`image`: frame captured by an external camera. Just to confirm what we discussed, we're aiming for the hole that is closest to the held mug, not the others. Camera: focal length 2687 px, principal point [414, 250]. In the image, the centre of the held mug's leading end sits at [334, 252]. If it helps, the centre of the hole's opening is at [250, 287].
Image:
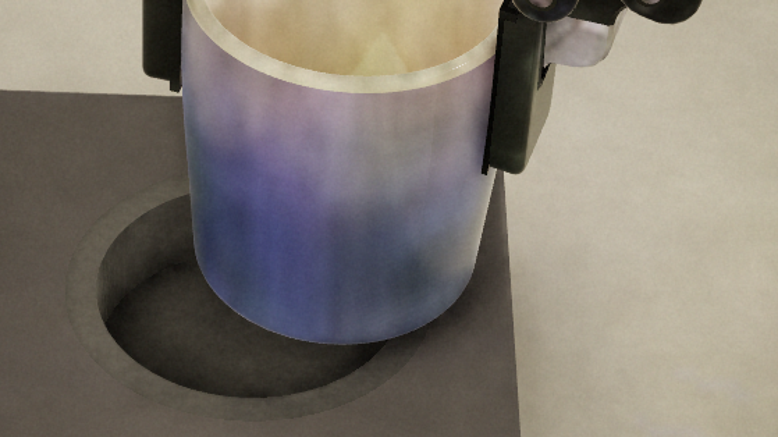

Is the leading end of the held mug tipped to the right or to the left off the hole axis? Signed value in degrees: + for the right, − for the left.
-1
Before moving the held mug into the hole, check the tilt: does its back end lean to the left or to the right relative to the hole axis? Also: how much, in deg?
1° right
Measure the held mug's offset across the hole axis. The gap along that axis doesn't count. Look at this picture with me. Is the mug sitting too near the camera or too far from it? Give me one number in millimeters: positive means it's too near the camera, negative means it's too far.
-8 mm
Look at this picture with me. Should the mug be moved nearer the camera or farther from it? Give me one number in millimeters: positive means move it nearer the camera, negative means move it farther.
+8 mm
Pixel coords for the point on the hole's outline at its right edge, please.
[403, 293]
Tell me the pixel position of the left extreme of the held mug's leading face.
[197, 245]
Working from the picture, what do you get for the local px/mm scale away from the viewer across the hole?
3.6
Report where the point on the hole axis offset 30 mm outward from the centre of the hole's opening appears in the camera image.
[253, 169]
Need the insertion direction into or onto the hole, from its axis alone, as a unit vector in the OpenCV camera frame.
[-0.06, 0.73, 0.68]
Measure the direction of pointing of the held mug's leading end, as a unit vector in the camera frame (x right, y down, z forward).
[-0.07, 0.73, 0.68]
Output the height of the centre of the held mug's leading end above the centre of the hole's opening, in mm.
2
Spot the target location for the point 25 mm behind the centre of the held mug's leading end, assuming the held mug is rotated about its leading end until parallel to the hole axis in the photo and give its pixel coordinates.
[340, 154]
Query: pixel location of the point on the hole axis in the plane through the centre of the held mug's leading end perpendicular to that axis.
[250, 278]
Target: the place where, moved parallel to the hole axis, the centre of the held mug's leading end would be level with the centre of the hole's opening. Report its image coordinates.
[334, 261]
